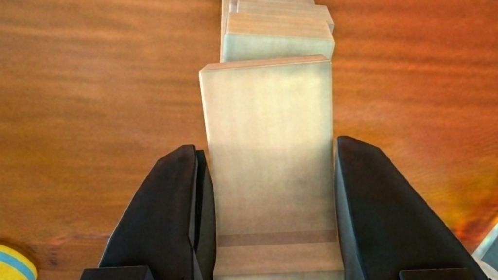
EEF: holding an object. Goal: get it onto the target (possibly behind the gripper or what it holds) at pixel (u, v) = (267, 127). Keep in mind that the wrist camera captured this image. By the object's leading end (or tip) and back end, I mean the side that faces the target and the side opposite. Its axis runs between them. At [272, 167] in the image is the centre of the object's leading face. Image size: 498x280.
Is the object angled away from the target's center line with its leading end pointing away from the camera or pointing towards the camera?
away
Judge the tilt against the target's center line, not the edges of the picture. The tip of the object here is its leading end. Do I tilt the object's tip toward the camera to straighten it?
Yes.
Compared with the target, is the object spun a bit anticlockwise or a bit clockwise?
anticlockwise
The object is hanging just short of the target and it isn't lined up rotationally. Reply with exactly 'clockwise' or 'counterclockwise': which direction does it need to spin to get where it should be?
clockwise
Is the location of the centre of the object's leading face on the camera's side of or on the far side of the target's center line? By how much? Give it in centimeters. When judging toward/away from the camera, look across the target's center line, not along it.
camera's side, 0.02 cm
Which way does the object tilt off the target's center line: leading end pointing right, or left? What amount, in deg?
right, 0.8 deg
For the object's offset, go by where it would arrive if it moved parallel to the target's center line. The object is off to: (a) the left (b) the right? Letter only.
b
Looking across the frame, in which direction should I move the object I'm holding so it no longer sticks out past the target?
To the left.
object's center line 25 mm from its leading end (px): [273, 212]
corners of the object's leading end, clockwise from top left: [207, 63], [323, 53], [328, 256], [230, 260]
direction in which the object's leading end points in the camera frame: [0.05, -0.32, 0.95]
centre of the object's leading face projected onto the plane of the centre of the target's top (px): [270, 126]
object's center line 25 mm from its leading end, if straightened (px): [277, 245]
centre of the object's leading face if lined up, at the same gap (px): [269, 168]
